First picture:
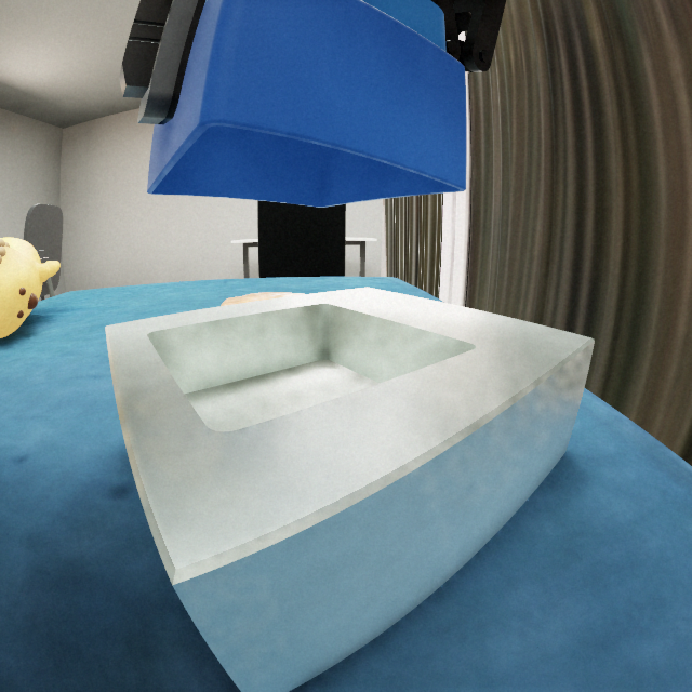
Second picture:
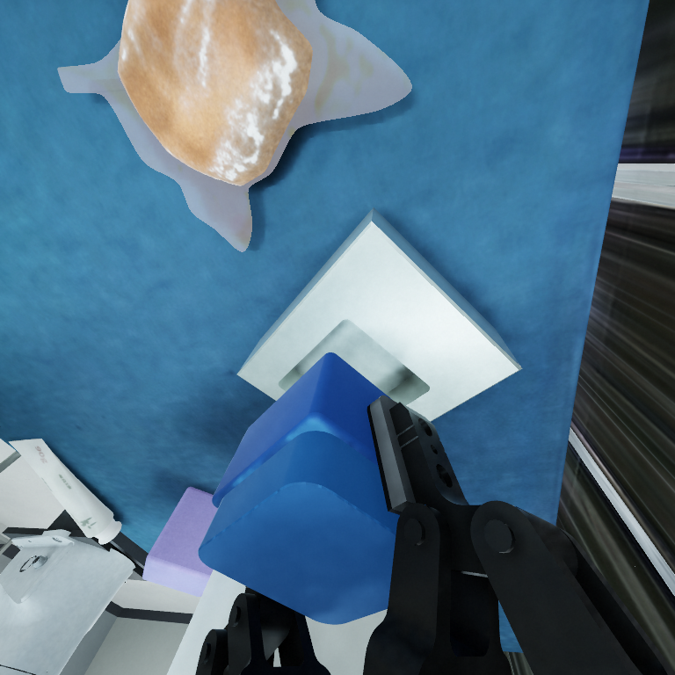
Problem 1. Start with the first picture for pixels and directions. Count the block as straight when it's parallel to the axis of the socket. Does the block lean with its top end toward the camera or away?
away

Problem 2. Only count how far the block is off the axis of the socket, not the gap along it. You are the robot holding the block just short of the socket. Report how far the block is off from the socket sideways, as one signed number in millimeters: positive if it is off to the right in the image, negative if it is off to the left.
-1 mm

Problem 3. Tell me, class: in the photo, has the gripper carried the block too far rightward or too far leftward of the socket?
It has carried it too far leftward.

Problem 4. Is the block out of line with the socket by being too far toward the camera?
No

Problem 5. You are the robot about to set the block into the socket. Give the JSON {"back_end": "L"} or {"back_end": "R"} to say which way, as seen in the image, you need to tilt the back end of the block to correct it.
{"back_end": "L"}

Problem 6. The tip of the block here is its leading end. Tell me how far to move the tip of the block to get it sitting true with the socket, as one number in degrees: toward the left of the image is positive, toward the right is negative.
-2.9°

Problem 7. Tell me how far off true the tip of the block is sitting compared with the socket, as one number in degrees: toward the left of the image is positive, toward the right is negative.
2.9°
